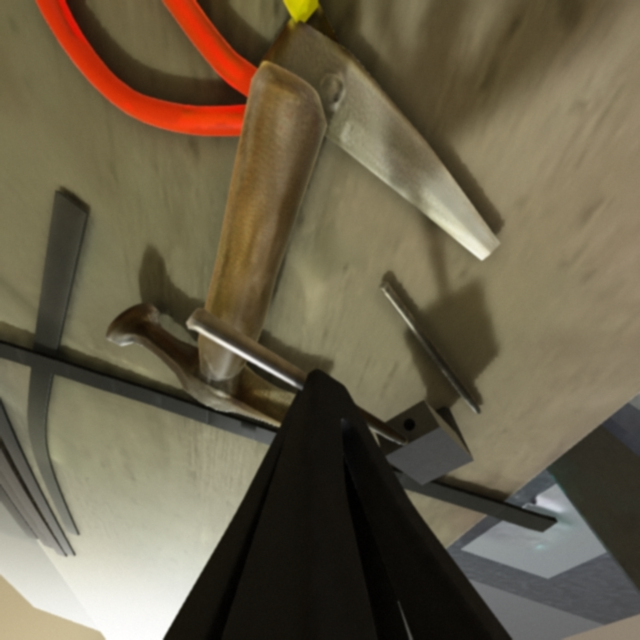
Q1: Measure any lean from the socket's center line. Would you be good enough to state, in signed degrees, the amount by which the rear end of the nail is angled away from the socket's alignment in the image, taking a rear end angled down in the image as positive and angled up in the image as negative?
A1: +4°
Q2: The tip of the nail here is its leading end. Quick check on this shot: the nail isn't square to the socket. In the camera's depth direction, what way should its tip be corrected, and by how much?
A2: Toward the camera, 5°
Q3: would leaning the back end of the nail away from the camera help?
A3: yes
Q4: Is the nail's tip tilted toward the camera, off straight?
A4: No.
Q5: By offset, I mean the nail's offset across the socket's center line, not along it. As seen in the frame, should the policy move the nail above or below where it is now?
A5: Above
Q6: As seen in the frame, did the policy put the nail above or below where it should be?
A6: Below
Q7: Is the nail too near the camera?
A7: Yes
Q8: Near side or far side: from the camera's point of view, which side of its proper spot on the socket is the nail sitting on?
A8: Near side
